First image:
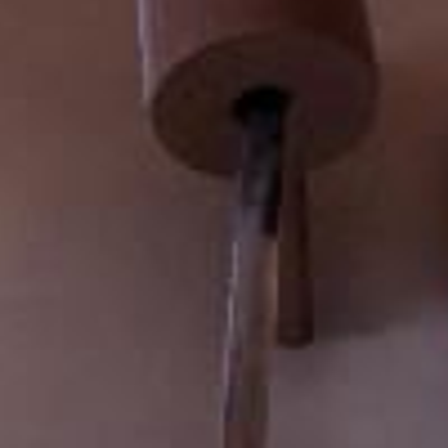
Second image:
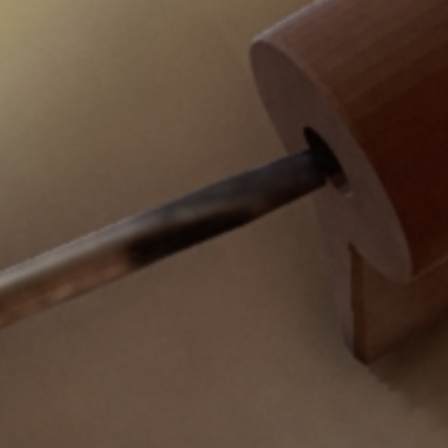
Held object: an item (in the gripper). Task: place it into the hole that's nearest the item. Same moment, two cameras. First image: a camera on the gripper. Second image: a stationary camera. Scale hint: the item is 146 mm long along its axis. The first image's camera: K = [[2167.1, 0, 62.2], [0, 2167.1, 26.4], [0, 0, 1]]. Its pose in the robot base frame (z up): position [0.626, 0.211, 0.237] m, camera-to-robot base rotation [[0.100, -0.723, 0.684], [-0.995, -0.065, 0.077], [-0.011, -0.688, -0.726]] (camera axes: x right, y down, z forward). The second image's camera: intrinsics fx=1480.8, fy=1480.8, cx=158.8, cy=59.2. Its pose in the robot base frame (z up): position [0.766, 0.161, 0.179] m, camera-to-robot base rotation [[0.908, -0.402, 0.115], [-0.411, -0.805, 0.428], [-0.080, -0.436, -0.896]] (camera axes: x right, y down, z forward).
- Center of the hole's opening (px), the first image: (264, 108)
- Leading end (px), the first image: (266, 113)
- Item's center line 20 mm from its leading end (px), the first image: (257, 246)
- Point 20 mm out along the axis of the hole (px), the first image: (282, 246)
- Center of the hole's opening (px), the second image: (327, 161)
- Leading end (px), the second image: (318, 166)
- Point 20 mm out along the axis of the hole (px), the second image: (147, 274)
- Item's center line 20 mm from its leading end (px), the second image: (122, 249)
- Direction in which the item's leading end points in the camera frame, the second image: [0.92, -0.37, 0.14]
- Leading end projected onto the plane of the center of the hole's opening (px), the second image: (327, 160)
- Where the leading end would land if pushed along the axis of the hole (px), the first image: (265, 106)

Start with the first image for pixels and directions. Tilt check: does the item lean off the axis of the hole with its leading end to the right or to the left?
Right

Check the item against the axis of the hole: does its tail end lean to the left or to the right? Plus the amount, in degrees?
8° left

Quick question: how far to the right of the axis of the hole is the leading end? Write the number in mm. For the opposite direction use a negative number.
+0.1

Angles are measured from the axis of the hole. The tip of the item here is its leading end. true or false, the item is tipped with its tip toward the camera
false

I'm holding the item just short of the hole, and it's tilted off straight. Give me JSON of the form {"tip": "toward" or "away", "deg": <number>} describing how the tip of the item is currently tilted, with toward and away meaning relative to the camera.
{"tip": "away", "deg": 3}
